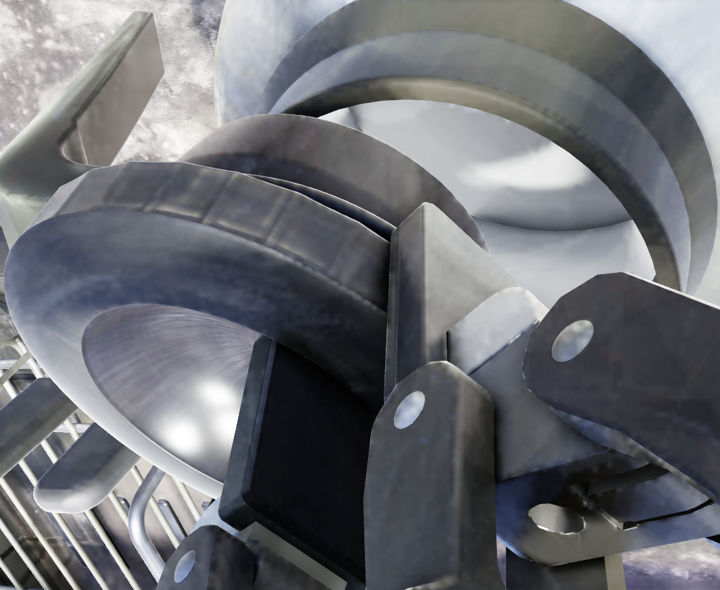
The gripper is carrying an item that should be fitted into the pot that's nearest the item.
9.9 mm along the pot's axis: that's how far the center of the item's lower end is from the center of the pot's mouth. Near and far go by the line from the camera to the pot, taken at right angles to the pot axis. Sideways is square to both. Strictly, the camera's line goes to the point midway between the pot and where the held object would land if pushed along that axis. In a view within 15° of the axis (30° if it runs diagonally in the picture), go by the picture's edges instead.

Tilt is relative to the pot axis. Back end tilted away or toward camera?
away

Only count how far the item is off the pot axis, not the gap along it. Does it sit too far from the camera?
No.

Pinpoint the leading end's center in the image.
(336, 245)

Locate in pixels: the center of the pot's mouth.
(433, 301)

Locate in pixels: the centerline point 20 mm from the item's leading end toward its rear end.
(294, 322)

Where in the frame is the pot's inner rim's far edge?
(363, 428)

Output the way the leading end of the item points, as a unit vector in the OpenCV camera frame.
[0.34, -0.74, 0.58]

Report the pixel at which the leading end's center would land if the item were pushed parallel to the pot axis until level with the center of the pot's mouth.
(352, 218)

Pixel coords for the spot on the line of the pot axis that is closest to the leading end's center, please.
(421, 331)

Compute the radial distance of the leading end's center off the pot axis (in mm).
25 mm
